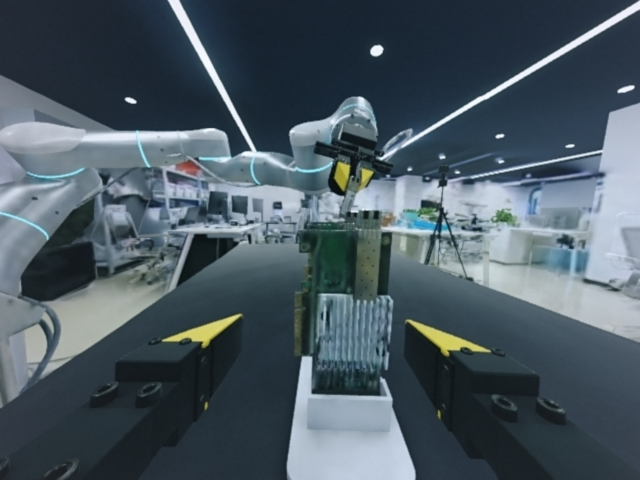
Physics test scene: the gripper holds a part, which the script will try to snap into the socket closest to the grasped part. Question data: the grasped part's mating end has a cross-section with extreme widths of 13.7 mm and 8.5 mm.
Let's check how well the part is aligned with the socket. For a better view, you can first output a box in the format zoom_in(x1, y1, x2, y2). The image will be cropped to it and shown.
zoom_in(300, 170, 400, 270)
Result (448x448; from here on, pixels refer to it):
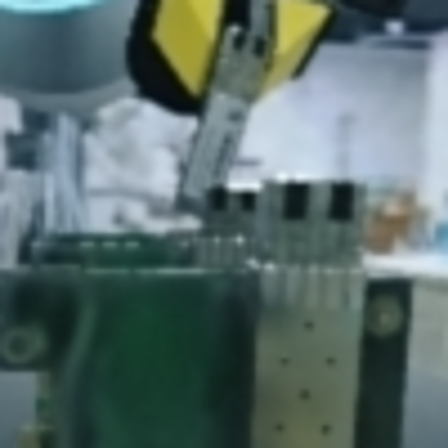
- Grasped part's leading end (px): (191, 214)
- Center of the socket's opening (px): (192, 228)
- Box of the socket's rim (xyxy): [169, 227, 217, 229]
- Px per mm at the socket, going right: 3.2
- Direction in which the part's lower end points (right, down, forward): [-0.27, 0.90, 0.35]
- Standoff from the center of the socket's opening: 4.4 mm
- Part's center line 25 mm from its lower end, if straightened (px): (194, 133)
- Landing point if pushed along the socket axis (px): (191, 228)
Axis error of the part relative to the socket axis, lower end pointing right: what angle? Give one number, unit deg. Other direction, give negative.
-15.7
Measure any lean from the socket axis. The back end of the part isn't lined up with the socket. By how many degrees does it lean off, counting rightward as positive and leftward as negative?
+15.7°
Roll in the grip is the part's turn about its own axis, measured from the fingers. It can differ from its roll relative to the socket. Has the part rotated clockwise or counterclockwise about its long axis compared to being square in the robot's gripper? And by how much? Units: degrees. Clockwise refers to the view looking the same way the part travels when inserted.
Hard to tell from this view: somewhere between 13.0 degrees clockwise and 34.0 degrees counterclockwise. A closer look or another angle would help.
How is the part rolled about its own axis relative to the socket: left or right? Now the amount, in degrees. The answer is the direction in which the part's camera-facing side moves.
Can't tell exactly from this view: probably between 34.0 degrees left and 14.0 degrees right. A closer look or another angle would help.
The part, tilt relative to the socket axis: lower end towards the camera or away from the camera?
Away
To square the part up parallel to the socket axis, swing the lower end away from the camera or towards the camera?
Towards
